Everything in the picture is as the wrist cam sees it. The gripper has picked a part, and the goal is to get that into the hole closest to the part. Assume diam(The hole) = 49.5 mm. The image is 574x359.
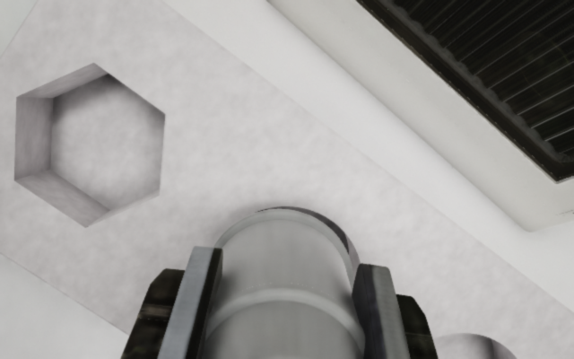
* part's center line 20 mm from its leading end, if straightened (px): (281, 308)
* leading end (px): (278, 279)
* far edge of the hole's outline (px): (292, 354)
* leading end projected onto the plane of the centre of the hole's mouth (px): (278, 273)
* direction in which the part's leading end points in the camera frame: [-0.03, -0.16, 0.99]
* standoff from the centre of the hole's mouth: 5.4 mm
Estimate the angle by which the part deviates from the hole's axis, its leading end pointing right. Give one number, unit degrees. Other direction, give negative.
1
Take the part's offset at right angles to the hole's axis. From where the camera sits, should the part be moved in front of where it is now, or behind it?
behind
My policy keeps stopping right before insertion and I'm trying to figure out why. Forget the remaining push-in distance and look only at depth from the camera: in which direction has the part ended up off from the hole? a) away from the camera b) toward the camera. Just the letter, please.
b
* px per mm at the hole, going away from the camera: 3.0
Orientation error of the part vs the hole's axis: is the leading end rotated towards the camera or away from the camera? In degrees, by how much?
0 deg
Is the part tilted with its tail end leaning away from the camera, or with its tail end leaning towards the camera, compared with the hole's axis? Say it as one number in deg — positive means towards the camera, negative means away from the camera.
0
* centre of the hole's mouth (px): (285, 282)
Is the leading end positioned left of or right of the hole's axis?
left
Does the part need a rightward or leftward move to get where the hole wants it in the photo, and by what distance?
Rightward, 1.9 mm
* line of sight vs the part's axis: 21 deg
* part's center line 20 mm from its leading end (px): (279, 307)
